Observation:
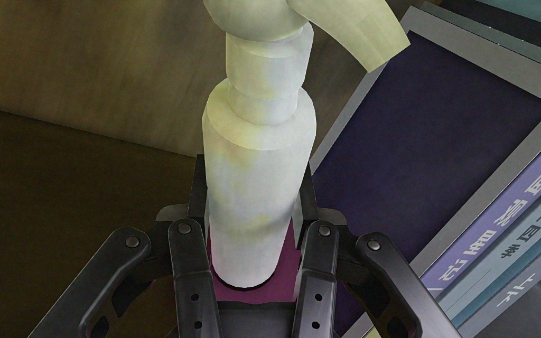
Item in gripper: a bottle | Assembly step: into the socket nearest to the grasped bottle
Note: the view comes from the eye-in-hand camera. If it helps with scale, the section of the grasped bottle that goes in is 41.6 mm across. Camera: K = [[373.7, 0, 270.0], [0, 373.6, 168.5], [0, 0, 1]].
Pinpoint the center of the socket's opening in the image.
(244, 257)

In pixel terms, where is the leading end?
(245, 255)

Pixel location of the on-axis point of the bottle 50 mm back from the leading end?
(250, 218)

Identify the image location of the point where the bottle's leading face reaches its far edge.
(250, 225)

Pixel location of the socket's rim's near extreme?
(238, 291)

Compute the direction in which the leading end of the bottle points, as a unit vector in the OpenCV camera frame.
[-0.10, 0.58, 0.81]

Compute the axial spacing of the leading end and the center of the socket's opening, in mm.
1.7 mm

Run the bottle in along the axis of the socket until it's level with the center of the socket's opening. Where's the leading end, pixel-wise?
(245, 256)

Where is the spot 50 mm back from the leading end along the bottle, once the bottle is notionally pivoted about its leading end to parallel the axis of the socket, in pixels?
(251, 219)

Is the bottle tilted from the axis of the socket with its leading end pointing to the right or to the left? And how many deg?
Right, 1 degree

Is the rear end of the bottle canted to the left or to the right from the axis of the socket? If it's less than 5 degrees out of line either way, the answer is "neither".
neither

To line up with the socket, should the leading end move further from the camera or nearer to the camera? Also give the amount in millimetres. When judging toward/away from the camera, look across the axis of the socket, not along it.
Nearer, 0.8 mm

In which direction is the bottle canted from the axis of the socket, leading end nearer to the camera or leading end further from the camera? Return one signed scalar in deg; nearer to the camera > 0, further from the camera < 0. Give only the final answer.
+1

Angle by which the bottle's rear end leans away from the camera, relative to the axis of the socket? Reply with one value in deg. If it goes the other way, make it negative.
+1

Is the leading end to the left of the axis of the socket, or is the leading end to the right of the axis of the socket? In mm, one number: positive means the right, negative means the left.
+0.2
